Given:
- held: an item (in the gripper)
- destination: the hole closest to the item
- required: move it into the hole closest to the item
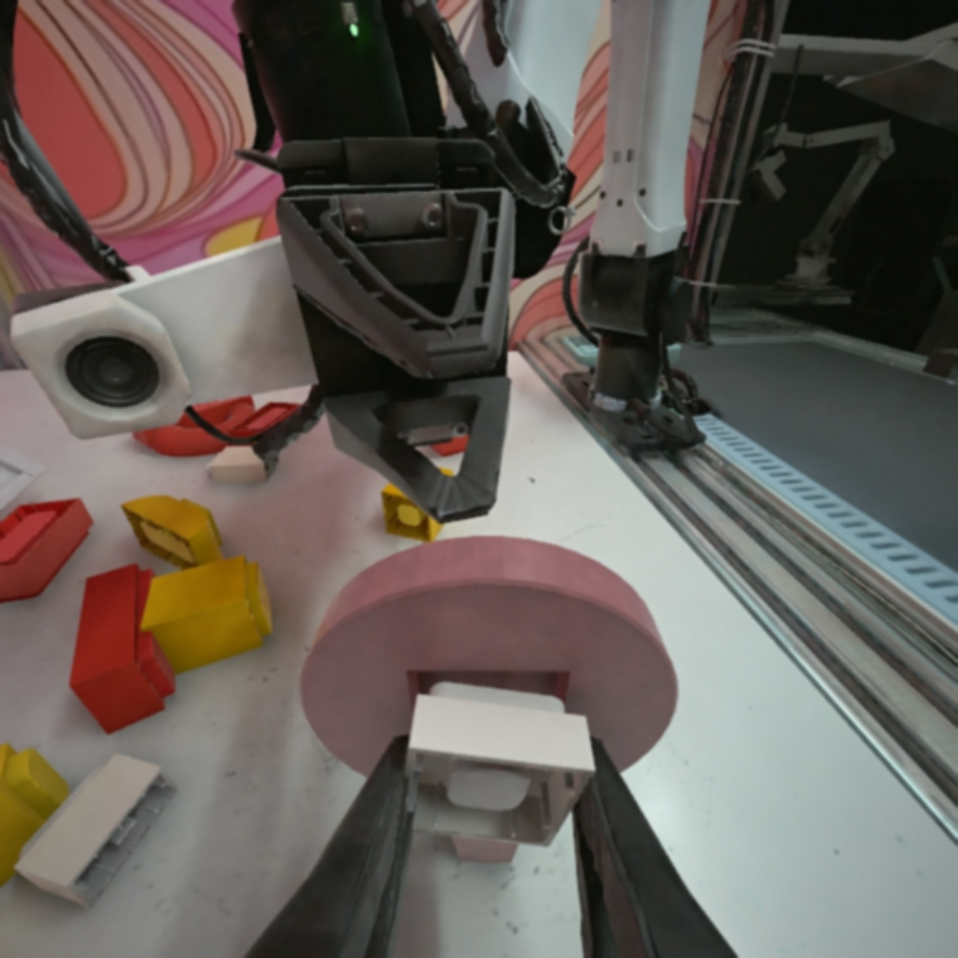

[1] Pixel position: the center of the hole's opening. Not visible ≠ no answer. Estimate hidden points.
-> [487, 718]

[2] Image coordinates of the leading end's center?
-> [488, 725]

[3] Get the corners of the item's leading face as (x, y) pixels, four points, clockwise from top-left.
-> [431, 678], [567, 696], [535, 765], [418, 750]

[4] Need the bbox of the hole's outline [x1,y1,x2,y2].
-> [406, 670, 570, 758]

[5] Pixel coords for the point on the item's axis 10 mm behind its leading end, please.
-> [487, 777]

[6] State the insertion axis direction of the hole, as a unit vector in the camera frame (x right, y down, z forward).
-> [0.01, -0.51, 0.86]

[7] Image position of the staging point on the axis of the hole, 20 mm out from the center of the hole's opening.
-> [488, 827]

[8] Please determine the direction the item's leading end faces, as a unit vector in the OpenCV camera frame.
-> [0.03, -0.52, 0.85]

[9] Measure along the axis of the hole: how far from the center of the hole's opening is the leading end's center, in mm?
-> 2.5 mm

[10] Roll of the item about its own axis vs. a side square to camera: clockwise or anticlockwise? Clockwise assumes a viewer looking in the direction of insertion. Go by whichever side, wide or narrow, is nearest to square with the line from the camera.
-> Clockwise

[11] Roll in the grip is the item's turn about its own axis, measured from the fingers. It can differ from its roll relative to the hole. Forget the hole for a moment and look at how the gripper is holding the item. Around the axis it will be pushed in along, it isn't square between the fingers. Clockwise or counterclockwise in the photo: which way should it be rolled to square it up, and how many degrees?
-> counterclockwise, 10 degrees

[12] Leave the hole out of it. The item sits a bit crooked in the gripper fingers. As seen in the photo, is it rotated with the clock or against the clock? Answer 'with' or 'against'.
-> with

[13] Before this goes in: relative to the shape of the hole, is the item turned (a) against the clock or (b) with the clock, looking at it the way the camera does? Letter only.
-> b

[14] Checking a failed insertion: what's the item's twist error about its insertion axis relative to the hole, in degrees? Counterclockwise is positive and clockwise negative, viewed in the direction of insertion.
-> -10°

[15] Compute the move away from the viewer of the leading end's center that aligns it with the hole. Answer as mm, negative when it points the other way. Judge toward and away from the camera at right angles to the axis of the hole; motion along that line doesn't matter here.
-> 1.5

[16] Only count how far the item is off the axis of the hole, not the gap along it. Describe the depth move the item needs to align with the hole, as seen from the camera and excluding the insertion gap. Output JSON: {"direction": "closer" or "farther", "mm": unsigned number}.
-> {"direction": "farther", "mm": 1.5}

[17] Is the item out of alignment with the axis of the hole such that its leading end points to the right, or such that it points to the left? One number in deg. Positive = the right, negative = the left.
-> 1
